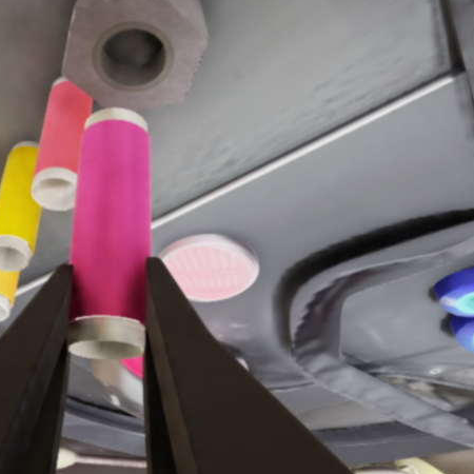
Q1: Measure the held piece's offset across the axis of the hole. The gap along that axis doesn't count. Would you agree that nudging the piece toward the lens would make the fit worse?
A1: No
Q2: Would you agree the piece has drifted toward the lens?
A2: No
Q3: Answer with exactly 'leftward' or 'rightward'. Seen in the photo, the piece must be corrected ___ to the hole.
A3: rightward
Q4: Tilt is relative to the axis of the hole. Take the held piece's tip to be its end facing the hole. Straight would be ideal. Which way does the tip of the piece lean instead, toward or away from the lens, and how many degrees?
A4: Toward the lens, 13°
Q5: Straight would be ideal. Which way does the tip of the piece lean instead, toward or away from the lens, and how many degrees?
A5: Toward the lens, 13°
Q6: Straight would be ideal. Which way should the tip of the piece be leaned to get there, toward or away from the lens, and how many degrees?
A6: Away from the lens, 13°
